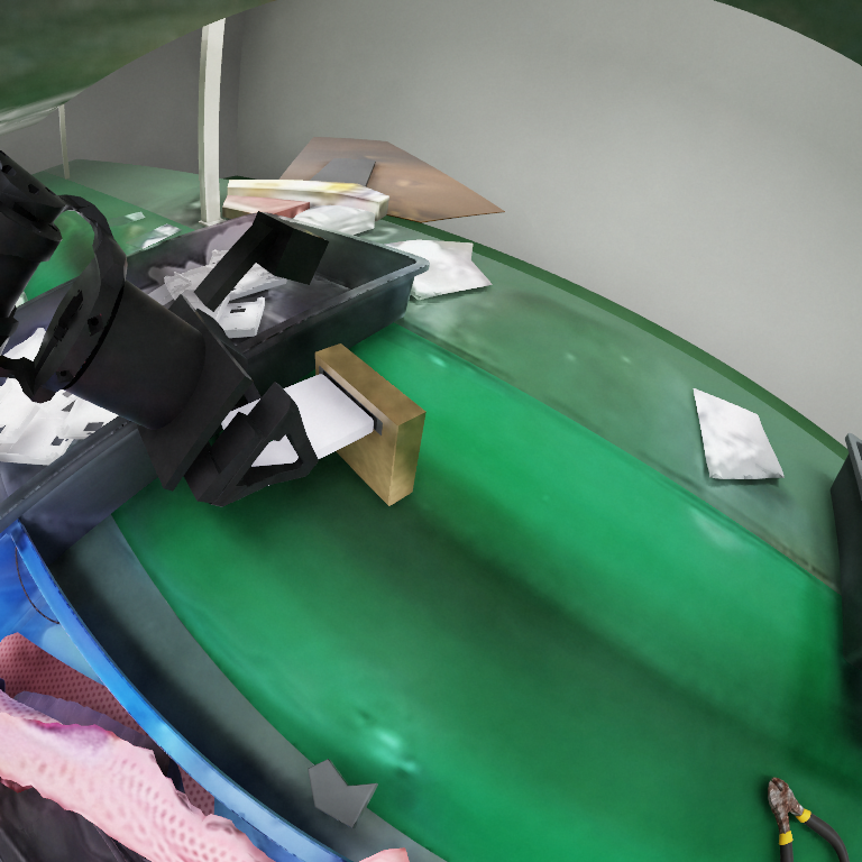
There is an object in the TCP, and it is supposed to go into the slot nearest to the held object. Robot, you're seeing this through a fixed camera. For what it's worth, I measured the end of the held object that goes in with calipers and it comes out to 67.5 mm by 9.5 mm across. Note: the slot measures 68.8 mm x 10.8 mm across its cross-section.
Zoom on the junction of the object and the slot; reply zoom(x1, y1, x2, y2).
zoom(240, 340, 380, 480)
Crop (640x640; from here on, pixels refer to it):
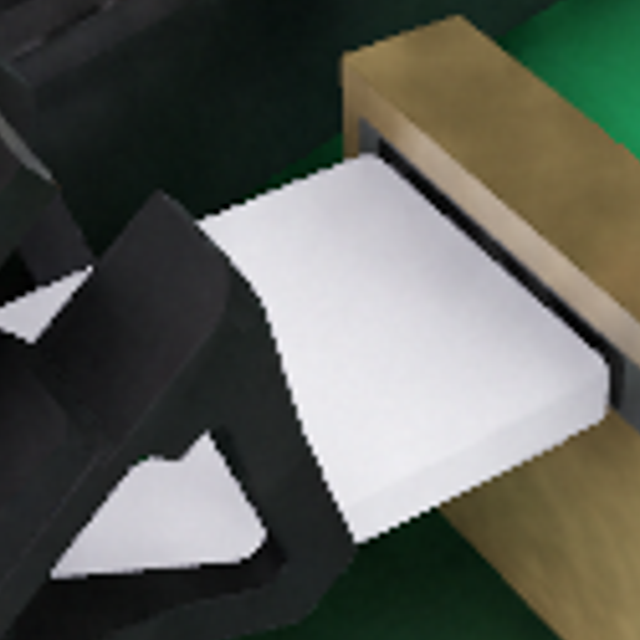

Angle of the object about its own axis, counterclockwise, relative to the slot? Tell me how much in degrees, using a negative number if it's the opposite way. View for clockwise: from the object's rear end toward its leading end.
0

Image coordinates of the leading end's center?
(486, 274)

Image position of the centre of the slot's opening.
(491, 265)

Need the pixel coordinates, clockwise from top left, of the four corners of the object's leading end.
(375, 151), (614, 365), (611, 412), (377, 196)

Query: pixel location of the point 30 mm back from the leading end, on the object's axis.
(328, 346)

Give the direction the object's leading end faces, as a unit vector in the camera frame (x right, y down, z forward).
[0.72, -0.40, 0.57]

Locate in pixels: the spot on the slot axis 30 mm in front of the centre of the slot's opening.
(331, 335)

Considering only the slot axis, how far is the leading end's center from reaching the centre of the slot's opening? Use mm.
1 mm

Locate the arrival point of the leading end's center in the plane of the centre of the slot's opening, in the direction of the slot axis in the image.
(490, 273)
